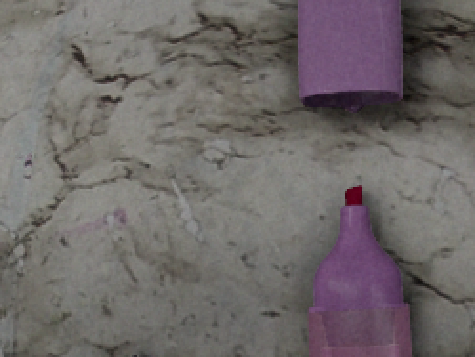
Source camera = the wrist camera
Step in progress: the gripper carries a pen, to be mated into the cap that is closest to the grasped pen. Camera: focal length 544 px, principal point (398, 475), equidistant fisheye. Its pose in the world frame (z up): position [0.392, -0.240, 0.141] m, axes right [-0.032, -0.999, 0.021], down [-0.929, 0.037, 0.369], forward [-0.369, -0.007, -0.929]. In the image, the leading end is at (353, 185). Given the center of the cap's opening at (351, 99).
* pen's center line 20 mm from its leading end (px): (356, 263)
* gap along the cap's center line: 21.1 mm
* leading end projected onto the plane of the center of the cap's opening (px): (351, 105)
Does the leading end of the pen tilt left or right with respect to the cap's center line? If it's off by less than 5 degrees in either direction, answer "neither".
neither
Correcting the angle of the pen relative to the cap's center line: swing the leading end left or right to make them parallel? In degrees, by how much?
0 degrees
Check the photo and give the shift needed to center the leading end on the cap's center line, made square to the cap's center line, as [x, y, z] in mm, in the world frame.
[-0.3, -0.5, 6.3]
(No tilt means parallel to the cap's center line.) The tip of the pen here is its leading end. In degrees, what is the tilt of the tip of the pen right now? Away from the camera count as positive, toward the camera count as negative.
+7°
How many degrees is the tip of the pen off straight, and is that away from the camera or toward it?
7°, away from the camera
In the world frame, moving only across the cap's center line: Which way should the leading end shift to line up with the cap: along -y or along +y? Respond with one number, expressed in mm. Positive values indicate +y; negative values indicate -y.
-0.5
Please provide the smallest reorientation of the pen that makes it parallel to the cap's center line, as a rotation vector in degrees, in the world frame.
[0, -7, 0]
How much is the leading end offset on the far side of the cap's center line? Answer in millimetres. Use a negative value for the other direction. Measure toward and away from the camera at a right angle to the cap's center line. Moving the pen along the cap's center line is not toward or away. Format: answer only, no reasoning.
6.3
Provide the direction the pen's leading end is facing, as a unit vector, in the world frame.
[1.00, 0.00, -0.07]
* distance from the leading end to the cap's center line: 6.3 mm
